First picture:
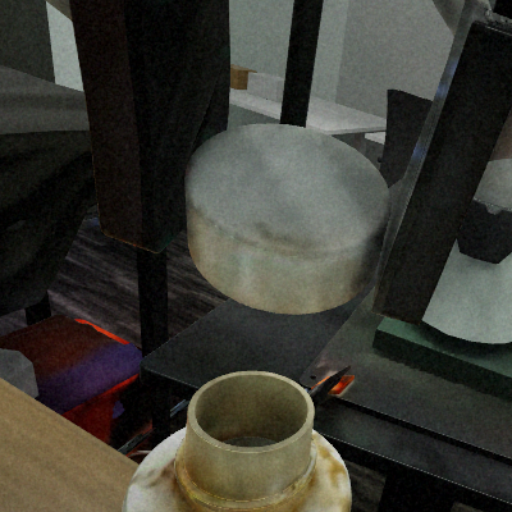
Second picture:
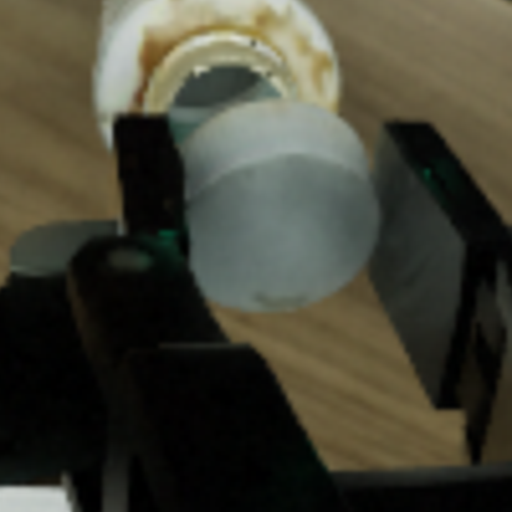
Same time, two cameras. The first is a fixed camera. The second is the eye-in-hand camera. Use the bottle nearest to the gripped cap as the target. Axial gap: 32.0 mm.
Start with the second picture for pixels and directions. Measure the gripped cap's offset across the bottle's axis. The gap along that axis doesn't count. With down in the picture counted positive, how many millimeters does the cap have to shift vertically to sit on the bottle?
0.6 mm
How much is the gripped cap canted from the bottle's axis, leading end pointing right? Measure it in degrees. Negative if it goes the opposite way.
-4
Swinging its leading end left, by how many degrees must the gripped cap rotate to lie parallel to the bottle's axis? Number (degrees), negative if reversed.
-4
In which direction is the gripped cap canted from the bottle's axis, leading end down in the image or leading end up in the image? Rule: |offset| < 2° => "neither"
up
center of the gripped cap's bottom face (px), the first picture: (288, 242)
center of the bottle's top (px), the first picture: (253, 406)
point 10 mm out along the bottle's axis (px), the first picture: (257, 361)
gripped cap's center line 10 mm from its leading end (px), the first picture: (294, 189)
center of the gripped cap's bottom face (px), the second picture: (266, 181)
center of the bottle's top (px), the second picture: (227, 125)
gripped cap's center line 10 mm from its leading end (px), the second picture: (278, 231)
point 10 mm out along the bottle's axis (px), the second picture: (232, 142)
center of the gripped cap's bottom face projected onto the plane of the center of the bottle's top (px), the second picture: (246, 122)
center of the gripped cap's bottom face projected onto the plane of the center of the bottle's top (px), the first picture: (270, 407)
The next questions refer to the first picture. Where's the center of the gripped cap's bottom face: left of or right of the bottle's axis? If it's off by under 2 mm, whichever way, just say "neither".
right
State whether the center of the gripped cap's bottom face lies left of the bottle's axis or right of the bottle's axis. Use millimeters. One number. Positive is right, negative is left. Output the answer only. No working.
2.9
